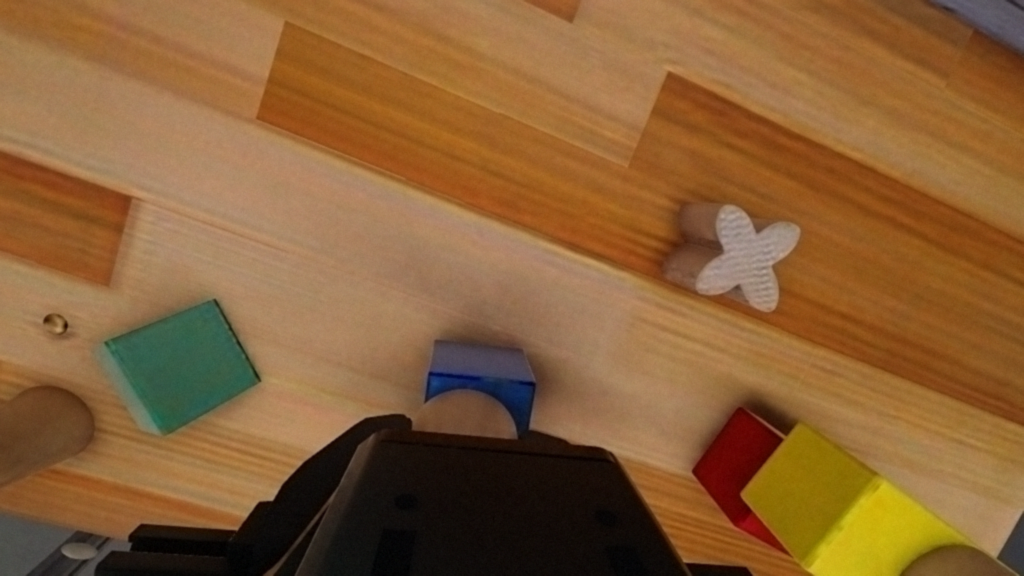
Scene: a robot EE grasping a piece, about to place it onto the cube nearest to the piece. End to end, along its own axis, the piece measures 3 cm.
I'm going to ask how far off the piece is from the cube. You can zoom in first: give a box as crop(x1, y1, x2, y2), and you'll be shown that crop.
crop(330, 340, 560, 570)
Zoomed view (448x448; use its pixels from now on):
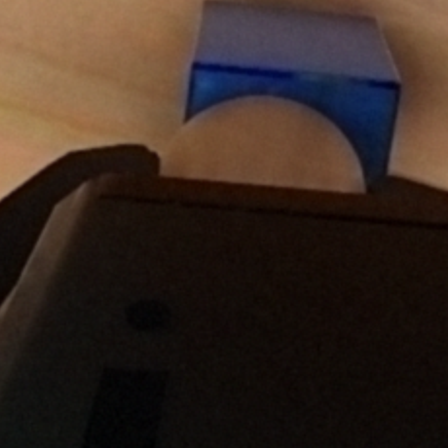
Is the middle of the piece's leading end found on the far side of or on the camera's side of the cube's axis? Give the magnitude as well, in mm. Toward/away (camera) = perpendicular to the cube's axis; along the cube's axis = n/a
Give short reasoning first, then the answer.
Leading end at (258, 193), cube at (283, 175)
Gap along the axis ≈ 0.5 mm
Pushed straight on, it lands at (258, 191)
Its miss has a component of 15.3 px away from the camera
Scale that way ≈ 6.64 px/mm
Offset = 15.3 / 6.64 = 2.3 mm
Final answer: far side, 2.3 mm
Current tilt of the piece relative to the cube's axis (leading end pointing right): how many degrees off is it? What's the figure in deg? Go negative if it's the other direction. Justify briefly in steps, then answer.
Leading end at (258, 193)
10 mm back along its center line: (257, 231)
If it were straight, that would be at (258, 233)
The difference has a component of 0.9 px left
At about 7.89 px/mm, that's 0.9 / 7.89 = 0.1 mm
Its tail end leans asin(0.1 / 10) = 1° that way, so its leading end points right
Final answer: 1
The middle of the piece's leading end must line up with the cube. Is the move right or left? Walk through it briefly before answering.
Leading end at (258, 193), cube at (283, 175)
Gap along the axis ≈ 0.5 mm
Pushed straight on, it lands at (258, 191)
Its miss has a component of 25.0 px left
Scale that way ≈ 7.26 px/mm
Offset = 25.0 / 7.26 = 3.4 mm
Final answer: right
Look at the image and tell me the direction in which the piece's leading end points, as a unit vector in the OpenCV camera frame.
[-0.08, -0.18, 0.98]
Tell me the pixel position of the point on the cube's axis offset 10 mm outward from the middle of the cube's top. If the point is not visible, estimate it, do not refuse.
(285, 213)
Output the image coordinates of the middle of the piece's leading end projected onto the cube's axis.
(283, 177)
